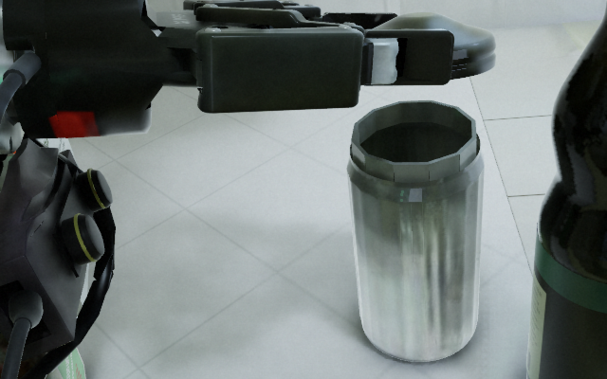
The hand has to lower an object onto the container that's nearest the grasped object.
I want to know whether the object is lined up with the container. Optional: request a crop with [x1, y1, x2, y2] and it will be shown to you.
[330, 0, 580, 250]
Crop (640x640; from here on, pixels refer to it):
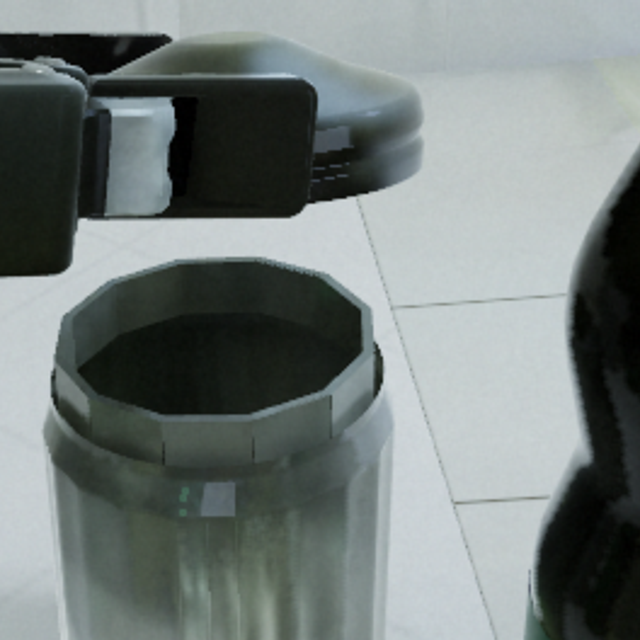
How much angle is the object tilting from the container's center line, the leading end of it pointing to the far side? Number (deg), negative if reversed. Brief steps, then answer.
If it were straight, the object would be seen about 63° from end-on
It's seen about 78° from end-on
Its rear end leans 78 - 63 = 15° to the far side, so its leading end points to the near side
Answer: -15
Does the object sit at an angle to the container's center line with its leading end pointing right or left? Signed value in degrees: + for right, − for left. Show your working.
Leading end at (226, 168)
20 mm back along its center line: (225, 54)
If it were straight, that would be at (224, 63)
The difference has a component of 1.7 px right
At about 5.84 px/mm, that's 1.7 / 5.84 = 0.3 mm
Its rear end leans asin(0.3 / 20) = 1° that way, so its leading end points left
Answer: -1
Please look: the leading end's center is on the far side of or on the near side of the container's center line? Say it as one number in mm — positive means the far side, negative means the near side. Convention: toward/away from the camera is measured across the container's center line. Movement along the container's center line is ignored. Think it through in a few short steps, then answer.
Leading end at (226, 168), container at (212, 332)
Gap along the axis ≈ 35.0 mm
Pushed straight on, it lands at (230, 335)
Its miss has a component of 3.6 px to the near side
Scale that way ≈ 2.76 px/mm
Offset = 3.6 / 2.76 = 1.3 mm
Answer: -1.3
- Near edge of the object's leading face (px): (229, 211)
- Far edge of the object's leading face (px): (224, 132)
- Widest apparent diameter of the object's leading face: 386 px
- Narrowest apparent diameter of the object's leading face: 78 px
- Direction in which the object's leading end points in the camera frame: [0.07, 0.93, 0.36]
